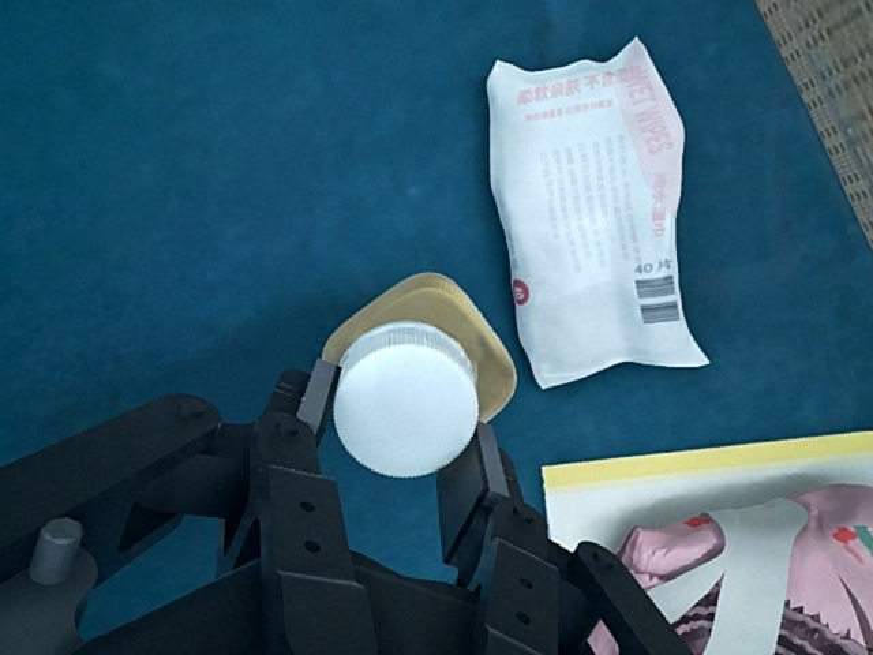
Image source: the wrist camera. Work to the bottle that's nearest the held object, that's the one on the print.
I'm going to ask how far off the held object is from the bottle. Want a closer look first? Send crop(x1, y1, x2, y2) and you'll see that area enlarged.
crop(240, 230, 510, 500)
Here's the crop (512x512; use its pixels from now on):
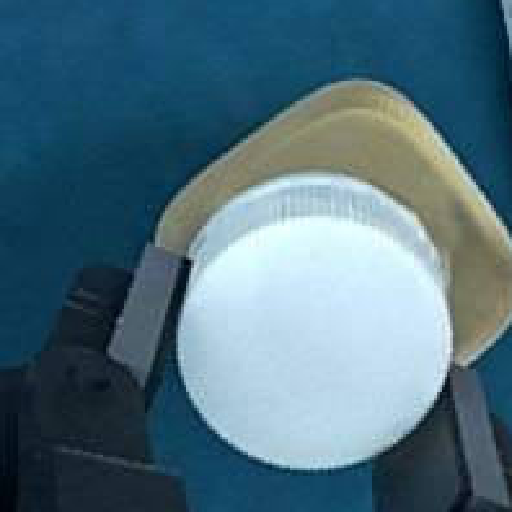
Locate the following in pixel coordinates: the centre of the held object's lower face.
(312,298)
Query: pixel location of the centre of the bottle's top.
(347,282)
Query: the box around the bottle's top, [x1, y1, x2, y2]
[242, 178, 451, 386]
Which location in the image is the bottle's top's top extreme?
(347,177)
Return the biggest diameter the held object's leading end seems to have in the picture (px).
263 px
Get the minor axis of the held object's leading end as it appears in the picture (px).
245 px
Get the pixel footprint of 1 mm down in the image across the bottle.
6.6
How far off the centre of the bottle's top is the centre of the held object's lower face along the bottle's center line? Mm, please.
Can't tell exactly from nearly end-on: probably 8 to 28 mm. A side view would settle it.
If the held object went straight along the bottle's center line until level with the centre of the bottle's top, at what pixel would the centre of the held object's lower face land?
(312,292)
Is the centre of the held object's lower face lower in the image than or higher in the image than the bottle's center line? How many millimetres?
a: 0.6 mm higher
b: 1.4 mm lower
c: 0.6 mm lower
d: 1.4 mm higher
b
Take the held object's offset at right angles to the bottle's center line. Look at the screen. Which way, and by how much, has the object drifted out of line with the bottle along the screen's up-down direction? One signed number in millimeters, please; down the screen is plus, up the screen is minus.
+1.4 mm
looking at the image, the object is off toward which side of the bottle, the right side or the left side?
the left side
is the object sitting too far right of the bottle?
no
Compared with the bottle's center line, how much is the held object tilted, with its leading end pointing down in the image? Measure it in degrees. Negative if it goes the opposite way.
-16
